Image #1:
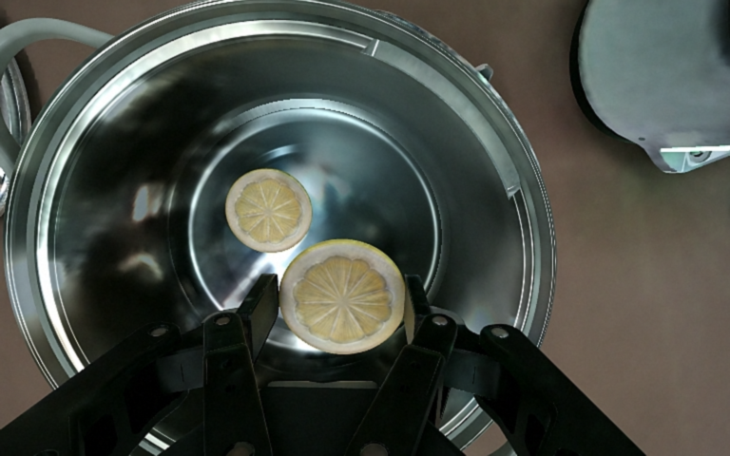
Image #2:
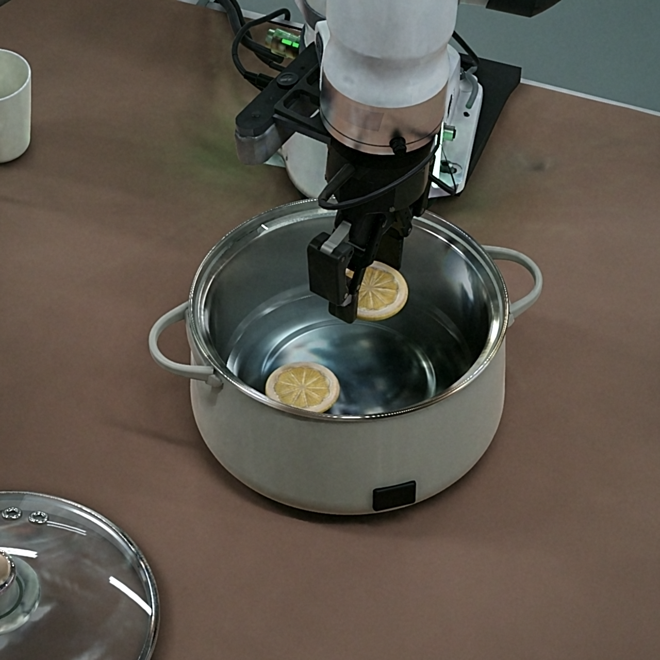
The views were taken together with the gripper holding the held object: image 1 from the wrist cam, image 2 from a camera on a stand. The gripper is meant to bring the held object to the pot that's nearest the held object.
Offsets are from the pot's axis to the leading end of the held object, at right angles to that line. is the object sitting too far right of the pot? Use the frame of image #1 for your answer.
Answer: yes

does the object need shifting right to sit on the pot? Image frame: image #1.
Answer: no

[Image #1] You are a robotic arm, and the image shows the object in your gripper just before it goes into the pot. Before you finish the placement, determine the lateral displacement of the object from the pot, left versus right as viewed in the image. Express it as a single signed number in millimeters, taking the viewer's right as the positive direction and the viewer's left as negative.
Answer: +23.8 mm

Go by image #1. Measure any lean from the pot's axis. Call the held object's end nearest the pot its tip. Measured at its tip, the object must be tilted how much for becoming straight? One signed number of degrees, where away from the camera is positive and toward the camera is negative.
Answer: +5°

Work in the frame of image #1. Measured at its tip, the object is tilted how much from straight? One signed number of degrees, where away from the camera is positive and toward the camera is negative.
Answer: -5°

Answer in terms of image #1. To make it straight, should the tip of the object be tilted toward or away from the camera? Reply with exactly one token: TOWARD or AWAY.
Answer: AWAY
